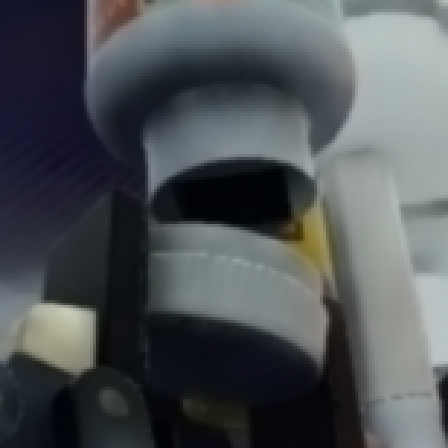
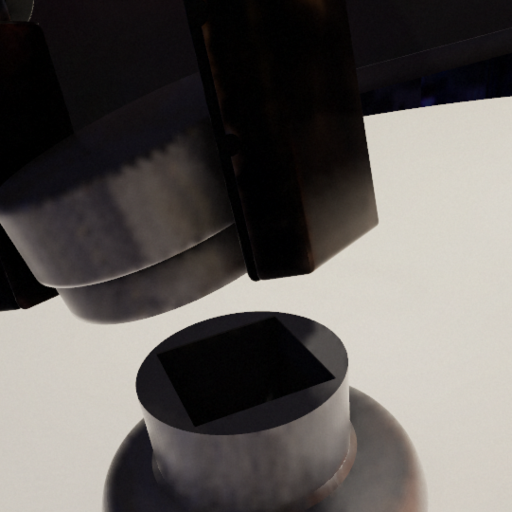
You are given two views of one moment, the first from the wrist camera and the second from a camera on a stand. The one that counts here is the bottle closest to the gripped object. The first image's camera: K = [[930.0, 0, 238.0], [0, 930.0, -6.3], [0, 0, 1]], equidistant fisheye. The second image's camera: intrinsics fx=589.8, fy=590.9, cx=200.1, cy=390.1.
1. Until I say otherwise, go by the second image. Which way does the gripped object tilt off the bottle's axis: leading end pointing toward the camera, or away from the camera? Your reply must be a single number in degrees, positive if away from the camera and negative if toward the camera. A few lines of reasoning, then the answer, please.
If it were straight, the gripped object would be seen about 68° from end-on
It's seen about 70° from end-on
Its tail end leans 70 - 68 = 2° away from the camera, so its leading end points toward the camera
Answer: -2
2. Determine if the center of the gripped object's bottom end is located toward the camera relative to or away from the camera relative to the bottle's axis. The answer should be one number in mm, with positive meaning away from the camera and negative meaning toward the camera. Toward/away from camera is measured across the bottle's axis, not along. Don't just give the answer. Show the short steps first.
The second image: leading end at [183, 246], bottle at [239, 364]
The first image: leading end at [218, 277], bottle at [233, 202]
Let g be the gap along the axis, d the offset away from the second image's camera, and s the offset to the right in the second image
s ≈ -4.9 mm
In the second image it looks 17.6 mm out along the axis: 0.83 g + 0.56 d + 0.02 s = 17.6
In the first image it looks 12.9 mm out along the axis: 0.87 g - 0.49 d + 0.08 s = 12.9
Solving: g = 18.0 mm, d = 4.9 mm
Answer: 4.9
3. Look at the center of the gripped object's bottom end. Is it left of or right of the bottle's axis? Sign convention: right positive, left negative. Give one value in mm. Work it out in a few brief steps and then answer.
Leading end at [183, 246], bottle at [239, 364]
Gap along the axis ≈ 18.0 mm
Pushed straight on, it lands at [204, 353]
Its miss has a component of 32.0 px left
Scale that way ≈ 6.5 px/mm
Offset = 32.0 / 6.5 = 4.9 mm
Answer: -4.9
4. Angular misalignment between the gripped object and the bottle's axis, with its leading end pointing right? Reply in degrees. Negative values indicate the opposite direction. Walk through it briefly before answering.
Leading end at [183, 246]
10 mm back along its center line: [151, 178]
If it were straight, that would be at [169, 173]
The difference has a component of 18.2 px left
At about 7.67 px/mm, that's 18.2 / 7.67 = 2.4 mm
Its tail end leans asin(2.4 / 10) = 14° that way, so its leading end points right
Answer: 14
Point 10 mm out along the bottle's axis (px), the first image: [239, 249]
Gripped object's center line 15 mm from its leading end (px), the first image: [205, 354]
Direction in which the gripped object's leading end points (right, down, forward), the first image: [0.14, -0.70, 0.70]
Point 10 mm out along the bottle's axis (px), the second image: [229, 306]
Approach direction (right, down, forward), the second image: [0.17, 0.79, 0.58]
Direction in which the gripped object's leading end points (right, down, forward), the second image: [0.40, 0.74, 0.54]
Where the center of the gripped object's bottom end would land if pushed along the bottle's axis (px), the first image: [210, 190]
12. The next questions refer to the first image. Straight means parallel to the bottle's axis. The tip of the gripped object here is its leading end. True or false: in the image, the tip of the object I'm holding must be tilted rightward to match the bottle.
False
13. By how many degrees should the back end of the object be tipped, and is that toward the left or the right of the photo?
13°, toward the right.
